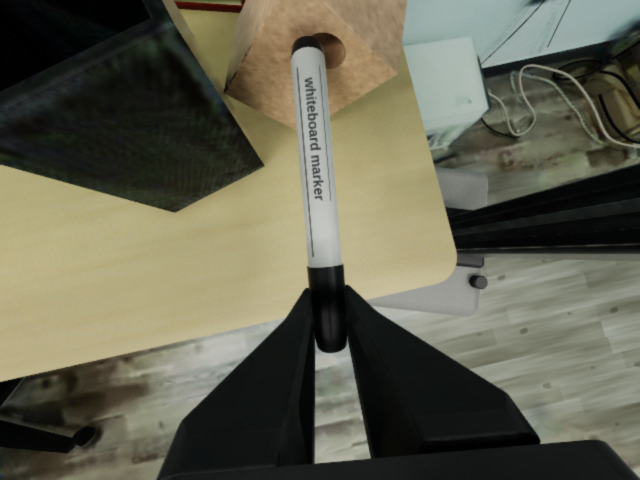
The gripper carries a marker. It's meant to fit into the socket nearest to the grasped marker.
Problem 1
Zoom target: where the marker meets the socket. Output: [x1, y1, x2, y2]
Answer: [180, 0, 430, 250]
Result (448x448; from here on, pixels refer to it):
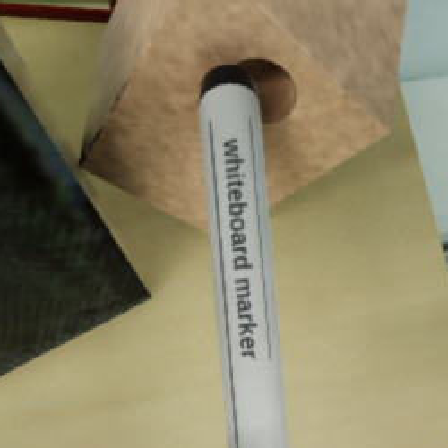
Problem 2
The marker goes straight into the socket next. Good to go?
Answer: Not yet. Tilt the marker's rear end 13° to the left, pivoting on its leading end. Shift the marker 9 mm to the right and 5 mm further from the camera. Then slide it straight in.
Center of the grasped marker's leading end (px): (227, 84)
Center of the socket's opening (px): (260, 93)
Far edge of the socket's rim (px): (254, 122)
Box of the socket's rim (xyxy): [223, 58, 297, 123]
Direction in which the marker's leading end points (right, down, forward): [-0.08, -1.00, 0.00]
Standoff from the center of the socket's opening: 4 mm
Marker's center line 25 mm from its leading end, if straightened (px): (213, 174)
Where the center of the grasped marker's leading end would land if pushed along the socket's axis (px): (229, 69)
